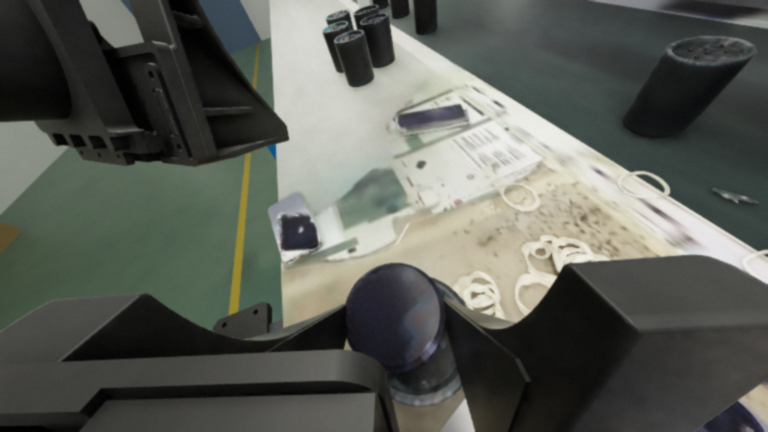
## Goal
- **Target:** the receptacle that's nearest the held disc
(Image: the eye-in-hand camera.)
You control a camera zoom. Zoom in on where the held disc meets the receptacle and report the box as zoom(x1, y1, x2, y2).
zoom(260, 222, 470, 432)
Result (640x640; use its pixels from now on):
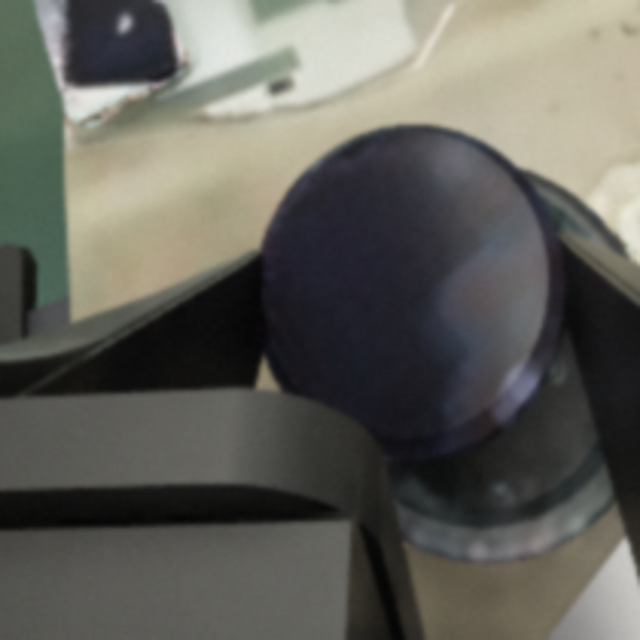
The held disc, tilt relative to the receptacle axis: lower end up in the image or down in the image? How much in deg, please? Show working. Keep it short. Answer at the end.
Lower end at (413, 284)
10 mm back along its center line: (403, 271)
If it were straight, that would be at (404, 270)
The difference has a component of 0.9 px down in the image
At about 5.59 px/mm, that's 0.9 / 5.59 = 0.2 mm
Its rear end leans asin(0.2 / 10) = 1° that way, so its lower end points up in the image
Answer: 1° up
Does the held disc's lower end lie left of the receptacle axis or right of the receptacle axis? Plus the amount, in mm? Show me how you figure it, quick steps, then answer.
Lower end at (413, 284), receptacle at (467, 330)
Gap along the axis ≈ 8.6 mm
Pushed straight in, it lands at (421, 295)
Its miss has a component of 44.5 px left
Scale that way ≈ 4.89 px/mm
Offset = 44.5 / 4.89 = 9.1 mm
Answer: 9.1 mm left
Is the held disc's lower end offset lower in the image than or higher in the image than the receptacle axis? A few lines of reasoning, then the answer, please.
Lower end at (413, 284), receptacle at (467, 330)
Gap along the axis ≈ 8.6 mm
Pushed straight in, it lands at (421, 295)
Its miss has a component of 37.8 px up in the image
Scale that way ≈ 5.31 px/mm
Offset = 37.8 / 5.31 = 7.1 mm
Answer: Higher
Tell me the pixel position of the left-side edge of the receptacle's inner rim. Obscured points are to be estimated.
(316, 337)
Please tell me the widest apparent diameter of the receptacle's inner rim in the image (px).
348
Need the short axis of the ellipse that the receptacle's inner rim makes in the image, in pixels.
312
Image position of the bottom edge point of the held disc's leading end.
(419, 462)
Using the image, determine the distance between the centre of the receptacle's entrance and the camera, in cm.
15.9 cm
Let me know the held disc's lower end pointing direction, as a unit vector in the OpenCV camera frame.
[0.23, 0.57, 0.79]
